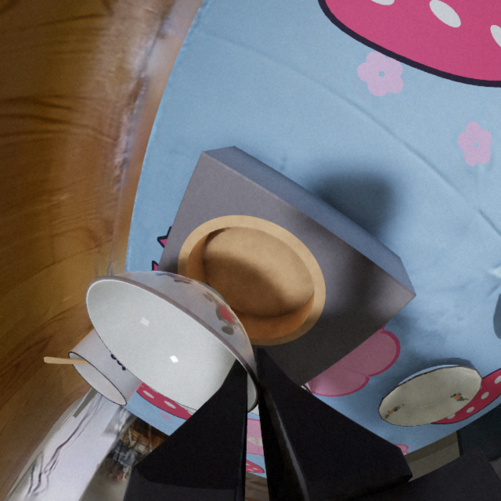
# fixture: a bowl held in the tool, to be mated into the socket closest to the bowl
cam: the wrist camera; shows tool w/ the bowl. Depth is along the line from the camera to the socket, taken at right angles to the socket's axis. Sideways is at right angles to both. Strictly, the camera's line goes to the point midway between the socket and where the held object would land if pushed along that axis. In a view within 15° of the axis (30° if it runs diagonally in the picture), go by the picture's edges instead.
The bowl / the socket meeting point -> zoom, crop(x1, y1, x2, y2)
crop(60, 100, 350, 390)
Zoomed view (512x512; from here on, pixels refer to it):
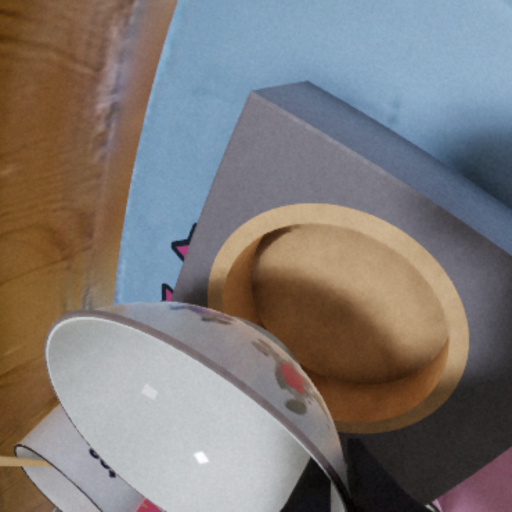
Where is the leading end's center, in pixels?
x=244, y=369
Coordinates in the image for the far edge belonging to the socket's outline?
x=282, y=399
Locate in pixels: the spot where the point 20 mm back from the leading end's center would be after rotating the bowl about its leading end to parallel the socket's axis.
x=212, y=413
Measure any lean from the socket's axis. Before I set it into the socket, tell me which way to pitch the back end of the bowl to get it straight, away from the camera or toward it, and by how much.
Toward the camera by 4°
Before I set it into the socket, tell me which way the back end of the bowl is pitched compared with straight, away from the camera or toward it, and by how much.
Away from the camera by 4°
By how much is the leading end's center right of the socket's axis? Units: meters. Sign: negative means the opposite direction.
-0.0161
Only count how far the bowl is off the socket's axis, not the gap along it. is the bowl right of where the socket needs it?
no
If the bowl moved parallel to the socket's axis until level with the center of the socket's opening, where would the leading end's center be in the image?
x=277, y=325
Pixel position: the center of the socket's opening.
x=328, y=336
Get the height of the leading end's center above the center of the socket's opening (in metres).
0.0244
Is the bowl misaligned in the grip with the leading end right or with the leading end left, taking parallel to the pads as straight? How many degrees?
21° right
